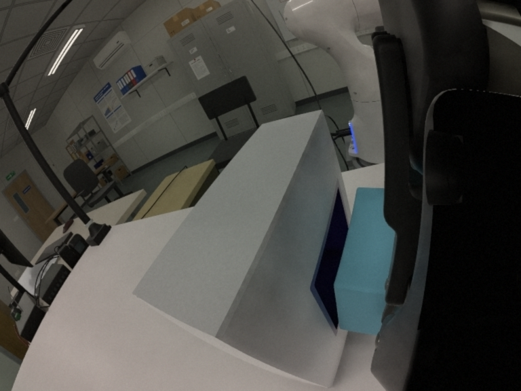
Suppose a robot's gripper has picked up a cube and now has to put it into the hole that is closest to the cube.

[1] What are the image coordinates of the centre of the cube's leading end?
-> (350, 263)

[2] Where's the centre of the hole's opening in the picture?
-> (340, 263)

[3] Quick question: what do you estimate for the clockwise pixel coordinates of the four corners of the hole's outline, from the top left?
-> (338, 185), (353, 250), (336, 330), (313, 285)

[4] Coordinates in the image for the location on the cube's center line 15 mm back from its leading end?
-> (376, 266)

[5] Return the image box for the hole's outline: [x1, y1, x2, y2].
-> [313, 185, 353, 330]

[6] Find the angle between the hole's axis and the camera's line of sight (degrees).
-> 77

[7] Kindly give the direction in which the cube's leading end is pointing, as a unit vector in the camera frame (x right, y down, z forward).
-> [-0.85, -0.04, 0.52]

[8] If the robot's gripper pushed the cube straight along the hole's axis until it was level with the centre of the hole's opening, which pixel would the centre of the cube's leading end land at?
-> (339, 262)

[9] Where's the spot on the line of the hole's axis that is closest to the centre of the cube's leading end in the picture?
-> (350, 263)

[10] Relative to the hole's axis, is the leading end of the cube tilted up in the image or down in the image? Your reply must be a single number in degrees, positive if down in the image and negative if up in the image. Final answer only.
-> -6

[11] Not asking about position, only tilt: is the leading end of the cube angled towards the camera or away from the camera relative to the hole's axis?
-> towards

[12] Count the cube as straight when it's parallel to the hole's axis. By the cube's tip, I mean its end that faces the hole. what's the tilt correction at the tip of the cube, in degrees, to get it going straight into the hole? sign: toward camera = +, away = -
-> -3°

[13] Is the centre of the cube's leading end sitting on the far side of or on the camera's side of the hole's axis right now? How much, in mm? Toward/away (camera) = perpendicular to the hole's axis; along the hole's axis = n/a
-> Can't tell exactly from this view: probably between 5.0 mm to the camera's side and 6.0 mm to the far side. I'd look again from closer, or from another side.

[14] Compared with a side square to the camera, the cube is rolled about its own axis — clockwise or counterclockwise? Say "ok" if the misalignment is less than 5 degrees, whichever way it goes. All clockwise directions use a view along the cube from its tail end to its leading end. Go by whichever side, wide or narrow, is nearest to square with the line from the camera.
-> clockwise
